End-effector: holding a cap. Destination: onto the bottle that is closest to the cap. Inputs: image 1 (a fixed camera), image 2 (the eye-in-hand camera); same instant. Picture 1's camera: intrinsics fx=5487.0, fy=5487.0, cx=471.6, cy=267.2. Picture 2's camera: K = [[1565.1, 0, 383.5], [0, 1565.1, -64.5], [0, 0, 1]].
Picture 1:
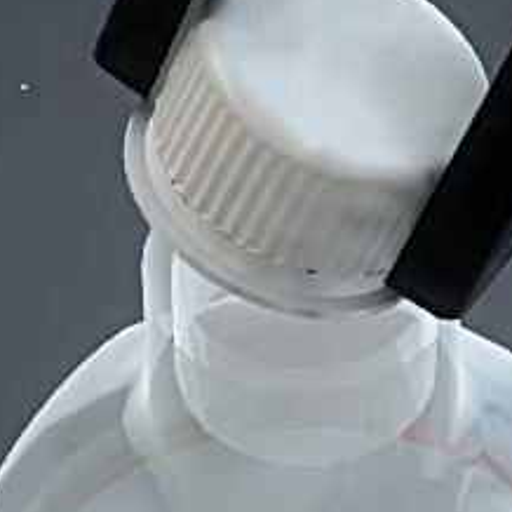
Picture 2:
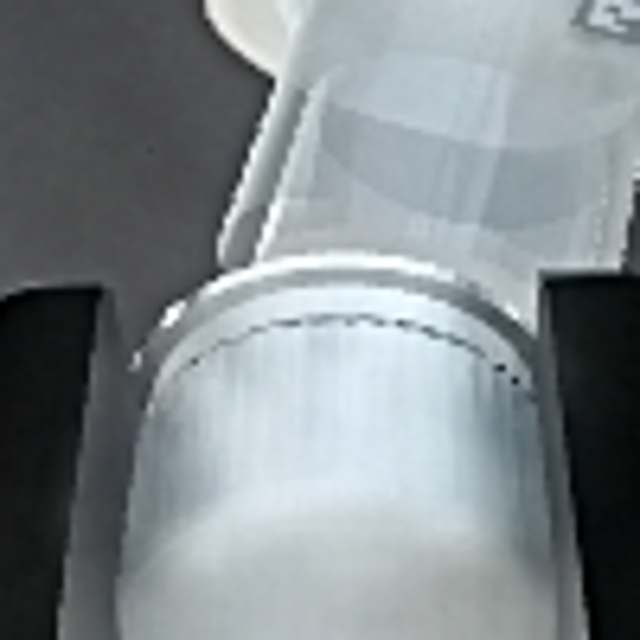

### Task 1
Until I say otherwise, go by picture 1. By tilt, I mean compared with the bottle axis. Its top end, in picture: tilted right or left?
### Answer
right
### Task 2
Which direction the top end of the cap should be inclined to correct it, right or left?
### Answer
It should be inclined to the left.
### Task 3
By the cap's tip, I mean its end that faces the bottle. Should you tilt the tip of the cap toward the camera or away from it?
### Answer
away
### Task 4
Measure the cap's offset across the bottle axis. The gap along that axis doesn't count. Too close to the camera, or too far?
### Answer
Too far.
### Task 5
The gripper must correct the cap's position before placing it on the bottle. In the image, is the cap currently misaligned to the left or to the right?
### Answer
To the left
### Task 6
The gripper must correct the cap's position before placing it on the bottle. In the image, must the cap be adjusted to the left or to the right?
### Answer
To the right
